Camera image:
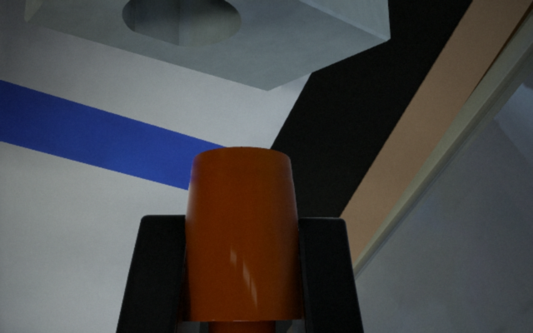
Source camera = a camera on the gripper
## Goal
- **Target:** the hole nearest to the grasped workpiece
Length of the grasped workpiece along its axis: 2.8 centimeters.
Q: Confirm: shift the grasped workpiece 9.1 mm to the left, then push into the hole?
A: No. Tilt the grasped workpiece's tail end 4 degrees away from the viewer, pivoting on its leading end. Then make that move, and guide it straight in.
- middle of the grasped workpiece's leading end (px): (241, 160)
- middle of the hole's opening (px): (182, 21)
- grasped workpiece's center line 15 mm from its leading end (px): (241, 260)
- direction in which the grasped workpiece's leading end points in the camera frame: [-0.02, -0.96, 0.27]
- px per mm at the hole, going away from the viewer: 3.1
